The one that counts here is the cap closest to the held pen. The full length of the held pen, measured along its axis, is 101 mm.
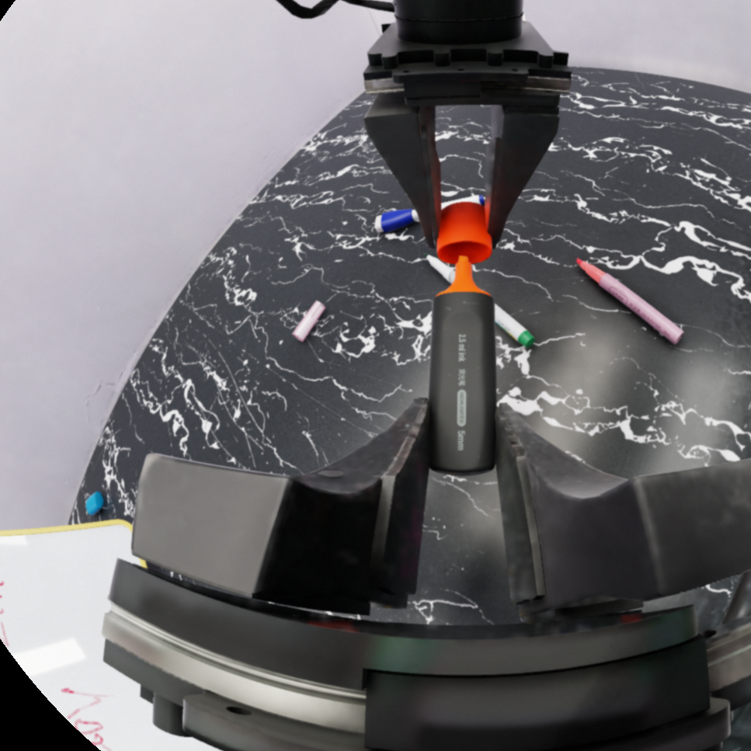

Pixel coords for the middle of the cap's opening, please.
(464, 253)

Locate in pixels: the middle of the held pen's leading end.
(463, 255)

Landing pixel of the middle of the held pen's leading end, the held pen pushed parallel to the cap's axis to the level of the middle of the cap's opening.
(463, 253)

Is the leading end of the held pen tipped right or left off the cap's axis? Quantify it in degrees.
0°

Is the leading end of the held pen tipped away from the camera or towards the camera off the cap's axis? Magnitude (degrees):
Towards, 4°

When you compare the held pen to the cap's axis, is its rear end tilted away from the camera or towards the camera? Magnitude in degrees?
Away, 4°

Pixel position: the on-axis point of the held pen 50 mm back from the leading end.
(462, 348)

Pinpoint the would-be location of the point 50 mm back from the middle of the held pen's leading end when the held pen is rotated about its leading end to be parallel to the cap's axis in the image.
(463, 344)

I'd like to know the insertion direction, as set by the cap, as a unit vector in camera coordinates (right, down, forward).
[0.01, -0.83, 0.55]
